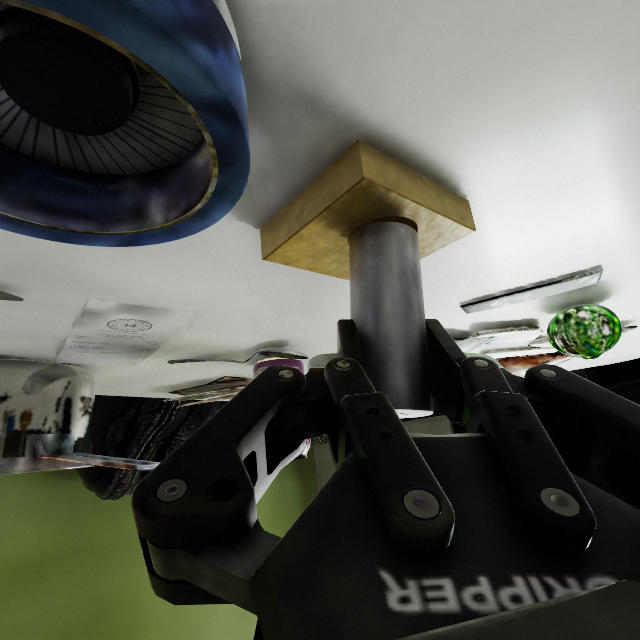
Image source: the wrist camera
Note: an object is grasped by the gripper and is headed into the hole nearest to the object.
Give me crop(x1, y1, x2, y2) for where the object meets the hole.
crop(210, 110, 560, 460)
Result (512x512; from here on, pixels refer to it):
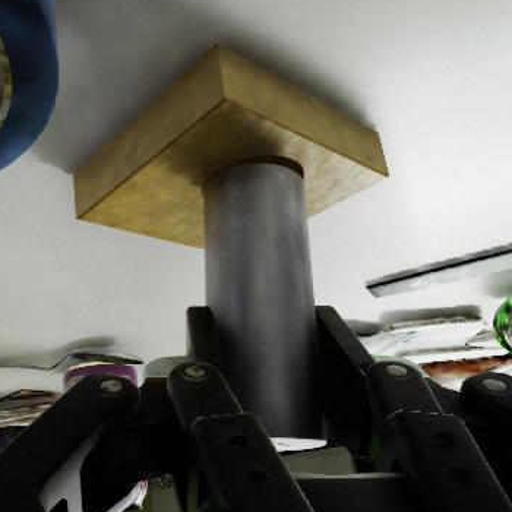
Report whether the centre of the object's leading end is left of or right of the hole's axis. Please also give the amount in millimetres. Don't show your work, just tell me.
0 mm
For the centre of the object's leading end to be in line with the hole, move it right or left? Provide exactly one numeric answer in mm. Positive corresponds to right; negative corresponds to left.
0
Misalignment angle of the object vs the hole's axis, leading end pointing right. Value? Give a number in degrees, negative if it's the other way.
6
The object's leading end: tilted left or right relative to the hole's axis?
right
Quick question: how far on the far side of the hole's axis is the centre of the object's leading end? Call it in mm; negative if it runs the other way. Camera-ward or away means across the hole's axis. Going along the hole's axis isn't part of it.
-5
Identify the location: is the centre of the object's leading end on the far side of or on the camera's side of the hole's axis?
camera's side
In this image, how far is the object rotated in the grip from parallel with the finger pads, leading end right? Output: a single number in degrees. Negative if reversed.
1
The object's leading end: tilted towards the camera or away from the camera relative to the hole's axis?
away
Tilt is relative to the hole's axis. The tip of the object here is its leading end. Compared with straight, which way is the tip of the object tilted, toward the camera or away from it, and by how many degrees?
Away from the camera, 4°
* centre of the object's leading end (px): [253, 192]
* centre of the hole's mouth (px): [252, 184]
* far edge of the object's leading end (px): [257, 216]
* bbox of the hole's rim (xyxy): [201, 155, 304, 209]
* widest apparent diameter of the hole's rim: 105 px
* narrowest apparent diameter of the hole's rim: 50 px
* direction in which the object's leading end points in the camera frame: [0.01, -0.94, 0.34]
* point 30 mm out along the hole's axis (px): [266, 269]
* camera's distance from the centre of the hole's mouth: 19.3 cm
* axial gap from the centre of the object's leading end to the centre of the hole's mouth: 6 mm
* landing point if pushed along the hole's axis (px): [250, 176]
